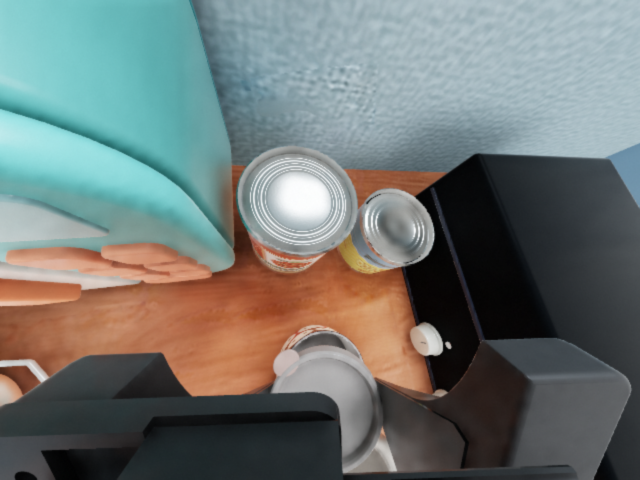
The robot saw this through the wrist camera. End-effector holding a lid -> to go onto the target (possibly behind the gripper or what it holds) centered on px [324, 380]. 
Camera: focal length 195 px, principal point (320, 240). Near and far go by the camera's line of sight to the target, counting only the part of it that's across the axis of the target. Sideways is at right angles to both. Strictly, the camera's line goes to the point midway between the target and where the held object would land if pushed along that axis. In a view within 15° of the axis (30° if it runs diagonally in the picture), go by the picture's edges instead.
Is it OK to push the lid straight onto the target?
Not yet. Tilt the lid's back end 18 deg to the right, pivoting on its leading end. Move the lid 5.9 mm to the right and 4.6 mm nearer to the camera. Then push it straight on.

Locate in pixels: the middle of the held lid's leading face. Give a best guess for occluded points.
(324, 401)

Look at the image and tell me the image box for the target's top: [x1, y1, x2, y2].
[277, 330, 366, 437]

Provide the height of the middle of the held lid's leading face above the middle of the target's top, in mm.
11.0 mm

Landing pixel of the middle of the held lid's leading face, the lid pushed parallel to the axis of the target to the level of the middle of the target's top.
(320, 393)

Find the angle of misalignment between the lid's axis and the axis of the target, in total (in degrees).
18 deg
